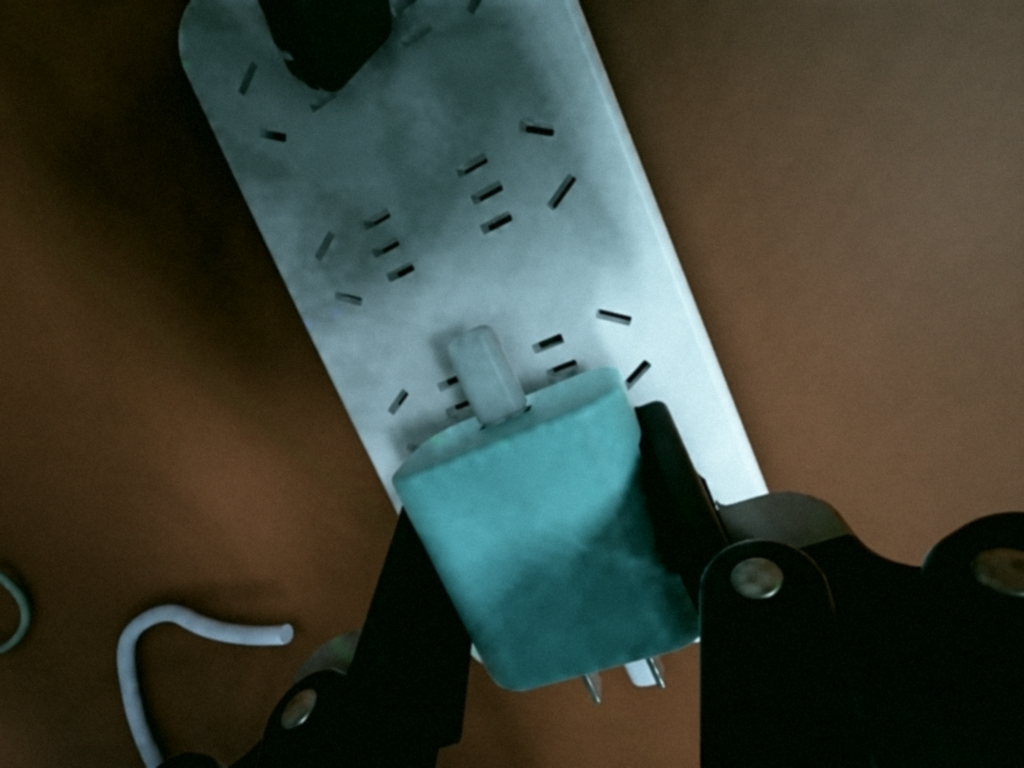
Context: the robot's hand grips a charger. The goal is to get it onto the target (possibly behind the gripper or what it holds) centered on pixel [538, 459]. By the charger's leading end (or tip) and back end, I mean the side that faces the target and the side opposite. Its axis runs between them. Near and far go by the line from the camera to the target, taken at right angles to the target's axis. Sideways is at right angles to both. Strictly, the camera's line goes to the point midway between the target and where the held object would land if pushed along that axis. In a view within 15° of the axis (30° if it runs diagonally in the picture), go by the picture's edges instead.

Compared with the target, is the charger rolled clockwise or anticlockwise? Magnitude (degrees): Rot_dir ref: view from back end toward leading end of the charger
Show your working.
Across its leading end, its midline runs from x=486, y=515 to x=639, y=460
Matched to the target, that would run from x=486, y=515 to x=639, y=461
So it's rolled about 0°
Answer: 0 degrees
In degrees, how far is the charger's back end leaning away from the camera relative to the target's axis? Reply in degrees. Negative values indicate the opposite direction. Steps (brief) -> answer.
Leading end at x=559, y=489
20 mm back along its center line: x=551, y=536
If it were straight, that would be at x=538, y=540
The difference has a component of 9.2 px nearer to the camera
At about 4.86 px/mm, that's 9.2 / 4.86 = 1.9 mm
Its back end leans asin(1.9 / 20) = 5° that way, so its leading end points further from the camera
Answer: -5
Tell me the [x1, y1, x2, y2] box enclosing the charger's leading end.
[444, 365, 678, 598]
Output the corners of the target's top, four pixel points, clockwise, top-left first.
x=292, y=313, x=625, y=136, x=816, y=625, x=479, y=682
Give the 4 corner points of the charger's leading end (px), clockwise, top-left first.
x=444, y=427, x=597, y=365, x=678, y=551, x=526, y=598
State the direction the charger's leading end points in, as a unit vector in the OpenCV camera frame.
[0.16, -0.22, 0.96]
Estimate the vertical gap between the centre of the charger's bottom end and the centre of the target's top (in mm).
11.9 mm
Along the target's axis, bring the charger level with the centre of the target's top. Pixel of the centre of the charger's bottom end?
x=569, y=465
